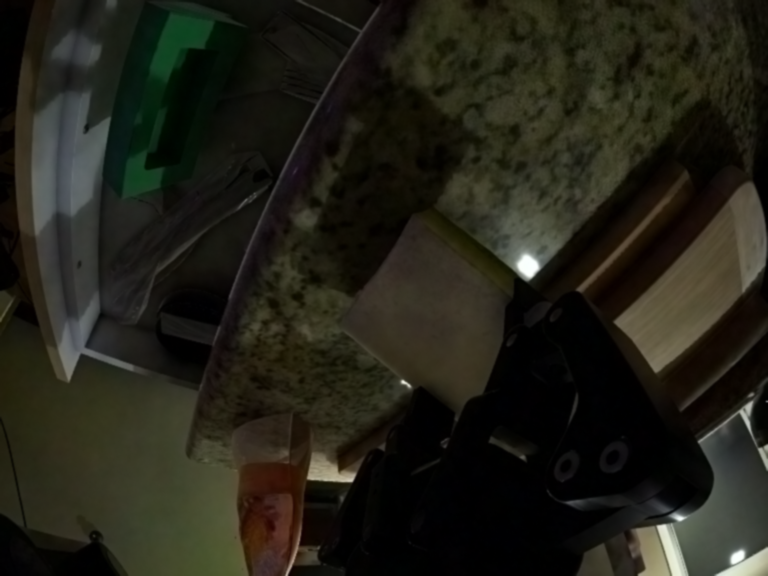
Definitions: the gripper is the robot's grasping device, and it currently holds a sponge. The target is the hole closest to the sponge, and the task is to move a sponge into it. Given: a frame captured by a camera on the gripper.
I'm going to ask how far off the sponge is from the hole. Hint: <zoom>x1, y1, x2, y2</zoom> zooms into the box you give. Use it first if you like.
<zoom>60, 0, 530, 470</zoom>
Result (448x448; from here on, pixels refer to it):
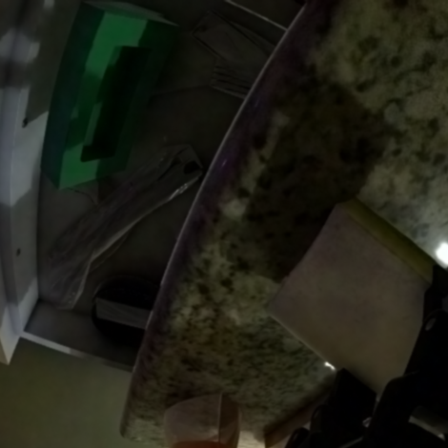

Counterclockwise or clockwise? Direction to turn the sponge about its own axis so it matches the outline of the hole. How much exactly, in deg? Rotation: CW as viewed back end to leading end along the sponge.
Clockwise, 4 degrees

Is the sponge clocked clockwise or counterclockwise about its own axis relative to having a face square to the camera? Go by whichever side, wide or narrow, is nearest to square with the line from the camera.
Counterclockwise

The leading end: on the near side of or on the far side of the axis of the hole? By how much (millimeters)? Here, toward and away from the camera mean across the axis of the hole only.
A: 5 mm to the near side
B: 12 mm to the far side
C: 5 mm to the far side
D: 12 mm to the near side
C

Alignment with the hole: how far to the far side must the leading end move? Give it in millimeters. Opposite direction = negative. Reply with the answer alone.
-5

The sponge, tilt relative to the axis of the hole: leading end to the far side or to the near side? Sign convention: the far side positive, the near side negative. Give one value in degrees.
4

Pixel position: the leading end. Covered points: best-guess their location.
[305, 256]

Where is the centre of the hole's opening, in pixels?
[112, 106]

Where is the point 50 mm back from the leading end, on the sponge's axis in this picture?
[387, 323]

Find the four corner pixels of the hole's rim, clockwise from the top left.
[113, 44], [152, 48], [114, 156], [79, 164]

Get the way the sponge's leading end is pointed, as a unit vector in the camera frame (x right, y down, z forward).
[-0.77, -0.63, 0.09]

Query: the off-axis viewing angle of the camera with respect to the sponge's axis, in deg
82 degrees

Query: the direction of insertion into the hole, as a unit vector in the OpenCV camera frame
[-0.78, -0.63, 0.01]

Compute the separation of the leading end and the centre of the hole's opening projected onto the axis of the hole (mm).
144 mm

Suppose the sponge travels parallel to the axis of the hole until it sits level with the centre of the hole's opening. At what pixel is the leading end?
[118, 107]
